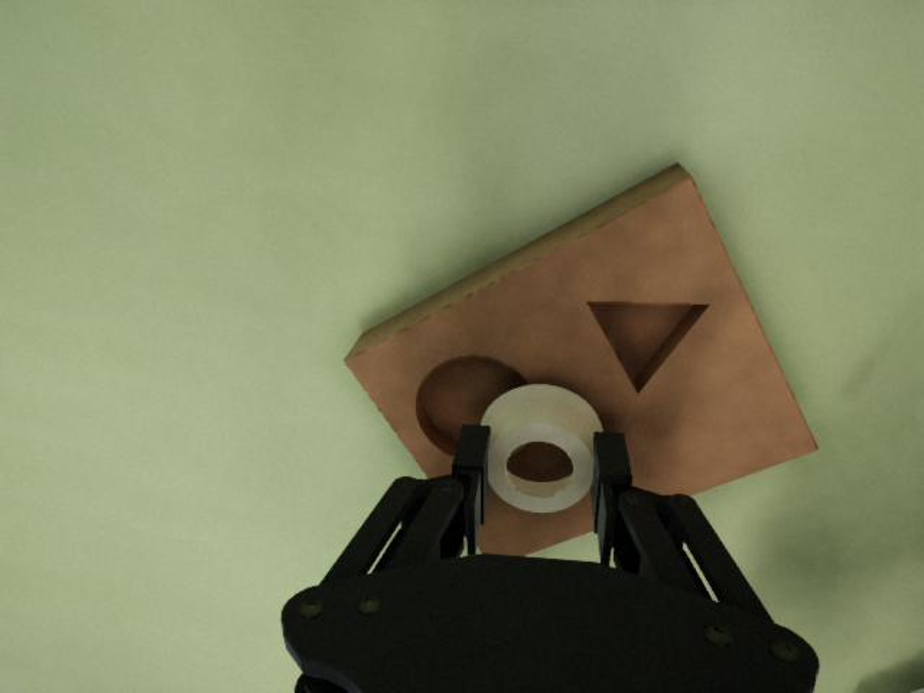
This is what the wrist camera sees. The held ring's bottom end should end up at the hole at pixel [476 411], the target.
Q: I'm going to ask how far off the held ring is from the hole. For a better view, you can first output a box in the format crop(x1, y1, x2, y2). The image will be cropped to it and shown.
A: crop(260, 170, 650, 560)
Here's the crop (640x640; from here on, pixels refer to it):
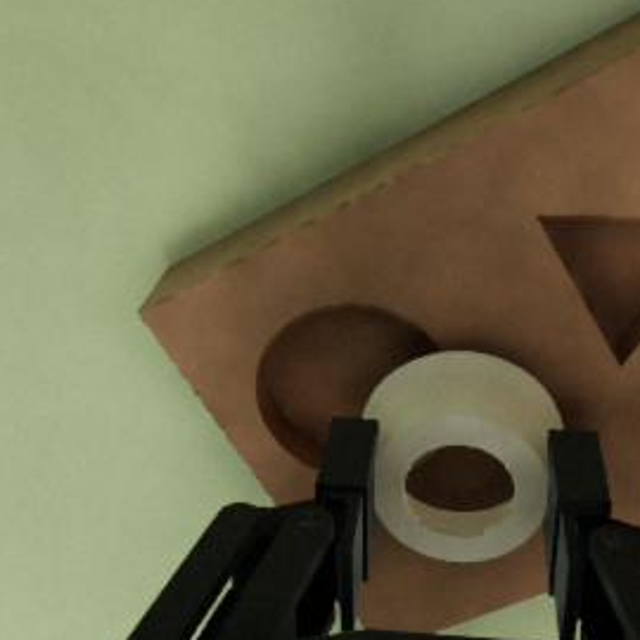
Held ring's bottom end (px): (460, 439)
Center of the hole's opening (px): (355, 395)
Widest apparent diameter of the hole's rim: 204 px
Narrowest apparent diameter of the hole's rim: 174 px
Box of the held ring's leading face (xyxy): [360, 350, 563, 521]
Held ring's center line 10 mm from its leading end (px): (459, 471)
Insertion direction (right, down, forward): [0.14, -0.42, 0.90]
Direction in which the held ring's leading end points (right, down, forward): [0.13, -0.43, 0.90]
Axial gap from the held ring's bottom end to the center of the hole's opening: 6.4 mm
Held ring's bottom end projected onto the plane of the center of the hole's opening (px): (461, 419)
